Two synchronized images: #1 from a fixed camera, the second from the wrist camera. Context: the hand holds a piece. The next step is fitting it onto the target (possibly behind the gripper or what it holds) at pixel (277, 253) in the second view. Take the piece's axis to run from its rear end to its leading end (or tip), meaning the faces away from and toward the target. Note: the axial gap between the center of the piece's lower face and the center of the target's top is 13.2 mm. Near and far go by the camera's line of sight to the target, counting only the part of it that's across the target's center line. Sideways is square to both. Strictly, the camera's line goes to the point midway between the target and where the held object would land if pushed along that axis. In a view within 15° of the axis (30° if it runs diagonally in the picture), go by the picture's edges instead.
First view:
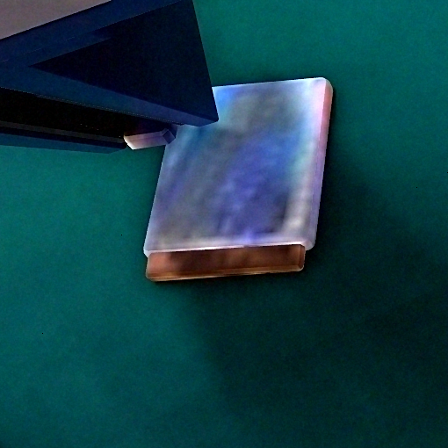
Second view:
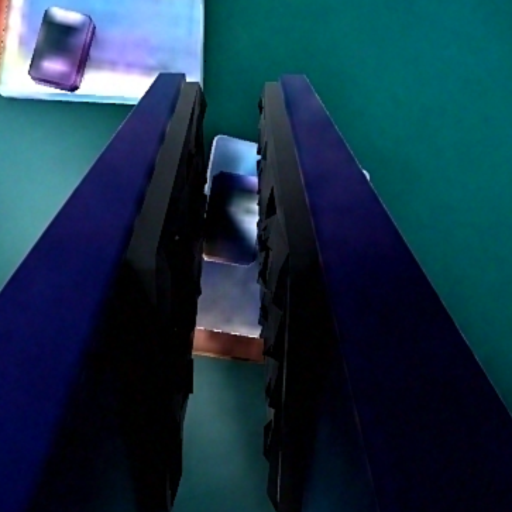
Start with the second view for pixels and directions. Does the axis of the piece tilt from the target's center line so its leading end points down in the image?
yes

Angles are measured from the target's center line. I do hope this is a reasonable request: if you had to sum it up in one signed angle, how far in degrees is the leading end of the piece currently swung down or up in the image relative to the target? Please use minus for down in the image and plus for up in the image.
-2°

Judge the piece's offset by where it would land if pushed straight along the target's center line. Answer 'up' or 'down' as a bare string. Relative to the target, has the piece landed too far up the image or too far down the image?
up

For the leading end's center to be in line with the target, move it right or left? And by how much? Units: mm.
right, 8.2 mm

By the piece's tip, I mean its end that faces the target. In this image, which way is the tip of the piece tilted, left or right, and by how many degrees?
Right, 2 degrees
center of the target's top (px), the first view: (234, 168)
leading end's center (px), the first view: (158, 113)
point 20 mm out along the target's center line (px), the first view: (188, 95)
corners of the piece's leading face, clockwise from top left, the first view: (143, 84), (189, 76), (174, 143), (127, 150)
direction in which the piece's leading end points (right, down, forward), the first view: [0.43, 0.47, 0.77]
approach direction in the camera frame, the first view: [0.40, 0.45, 0.80]
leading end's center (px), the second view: (234, 220)
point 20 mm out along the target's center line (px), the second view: (292, 244)
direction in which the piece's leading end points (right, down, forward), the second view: [-0.02, 0.14, 0.99]
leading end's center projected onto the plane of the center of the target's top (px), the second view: (231, 228)
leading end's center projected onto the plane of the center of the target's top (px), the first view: (189, 159)
